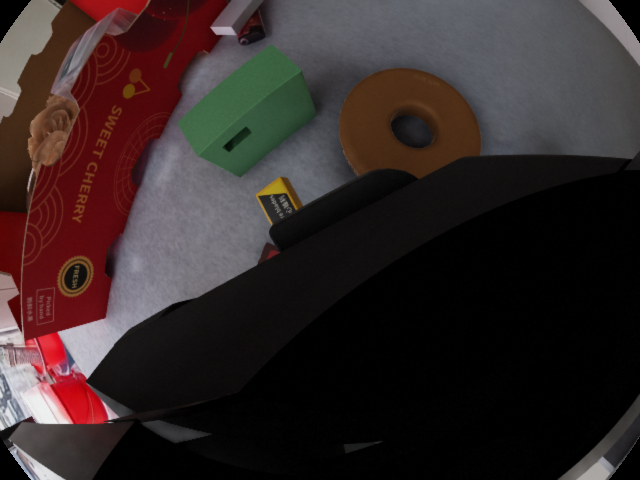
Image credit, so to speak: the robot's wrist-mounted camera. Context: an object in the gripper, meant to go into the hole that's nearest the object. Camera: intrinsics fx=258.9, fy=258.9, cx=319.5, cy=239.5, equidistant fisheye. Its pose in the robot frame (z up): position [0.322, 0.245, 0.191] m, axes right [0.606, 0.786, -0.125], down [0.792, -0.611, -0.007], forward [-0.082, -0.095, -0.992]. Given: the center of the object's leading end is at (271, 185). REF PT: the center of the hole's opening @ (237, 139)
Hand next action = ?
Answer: Swing the object's back end 8° right and 4° toward the camera, pivoting on its leading end. Twist it 14° clockwise, as seen from its back end. Shift the object 4.7 mm away from the camera. Then guide it straight in.
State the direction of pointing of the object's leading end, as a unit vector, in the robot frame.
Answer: [-0.99, 0.15, 0.06]
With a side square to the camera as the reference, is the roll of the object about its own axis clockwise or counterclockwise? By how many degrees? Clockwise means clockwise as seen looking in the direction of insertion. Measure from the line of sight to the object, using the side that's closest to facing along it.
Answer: Counterclockwise, 25°
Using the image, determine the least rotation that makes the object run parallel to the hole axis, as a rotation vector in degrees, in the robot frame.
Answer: [0, -3, 9]
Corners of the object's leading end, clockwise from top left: (254, 194), (280, 175), (287, 176), (262, 194)
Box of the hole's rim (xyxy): [221, 126, 252, 152]
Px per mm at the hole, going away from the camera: 1.0
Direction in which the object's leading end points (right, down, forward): [-0.48, -0.87, 0.01]
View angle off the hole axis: 57°
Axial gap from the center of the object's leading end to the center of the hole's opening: 33.7 mm
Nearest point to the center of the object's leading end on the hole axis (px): (273, 188)
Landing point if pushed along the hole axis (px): (233, 135)
